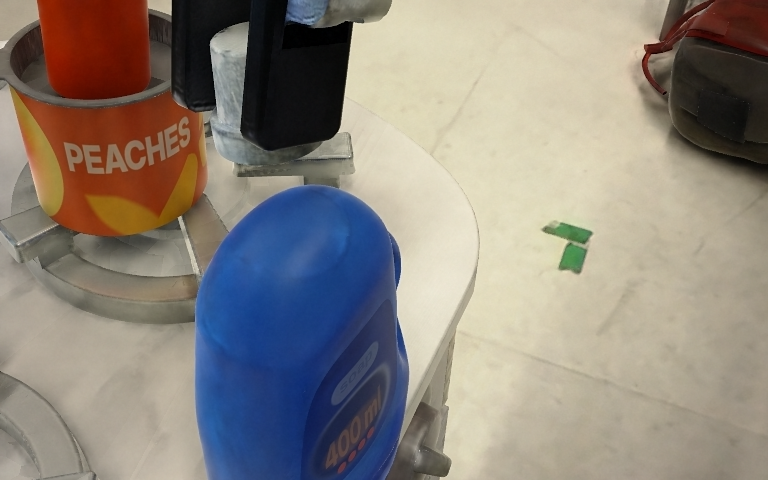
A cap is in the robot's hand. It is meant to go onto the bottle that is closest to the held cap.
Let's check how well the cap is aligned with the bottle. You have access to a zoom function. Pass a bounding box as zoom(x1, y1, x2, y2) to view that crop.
zoom(180, 90, 410, 320)
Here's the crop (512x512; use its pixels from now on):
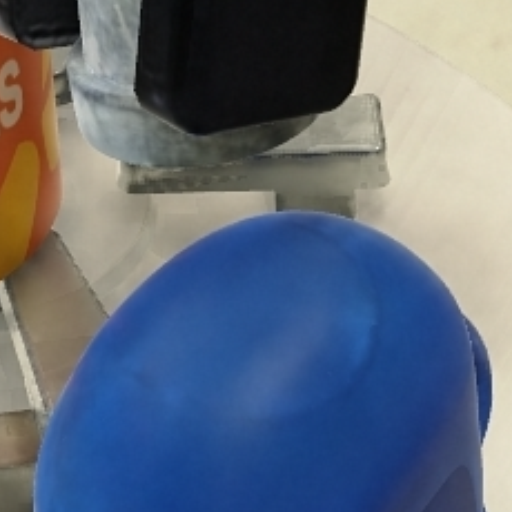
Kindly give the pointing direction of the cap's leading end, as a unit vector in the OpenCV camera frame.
[0.08, 0.82, 0.57]
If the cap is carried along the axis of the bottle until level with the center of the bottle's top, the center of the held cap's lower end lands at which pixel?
(215, 239)
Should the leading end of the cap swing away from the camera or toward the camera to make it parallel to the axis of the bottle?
Away
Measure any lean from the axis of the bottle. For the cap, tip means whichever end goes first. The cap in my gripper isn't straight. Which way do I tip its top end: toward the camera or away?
Toward the camera.
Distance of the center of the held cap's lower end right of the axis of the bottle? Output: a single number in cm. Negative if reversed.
-0.59
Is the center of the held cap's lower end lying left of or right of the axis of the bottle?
Left
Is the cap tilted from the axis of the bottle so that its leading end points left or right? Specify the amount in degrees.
Right, 4 degrees
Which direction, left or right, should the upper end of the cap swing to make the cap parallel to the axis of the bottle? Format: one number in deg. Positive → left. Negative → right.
-4
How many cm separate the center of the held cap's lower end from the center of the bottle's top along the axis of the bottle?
1.82 cm
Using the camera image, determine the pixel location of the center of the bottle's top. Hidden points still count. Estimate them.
(272, 266)
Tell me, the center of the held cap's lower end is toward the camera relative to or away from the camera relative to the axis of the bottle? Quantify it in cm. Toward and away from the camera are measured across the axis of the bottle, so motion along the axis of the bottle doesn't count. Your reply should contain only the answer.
Away, 0.48 cm
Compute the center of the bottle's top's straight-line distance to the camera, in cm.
21.2 cm
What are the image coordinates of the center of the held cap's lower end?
(204, 107)
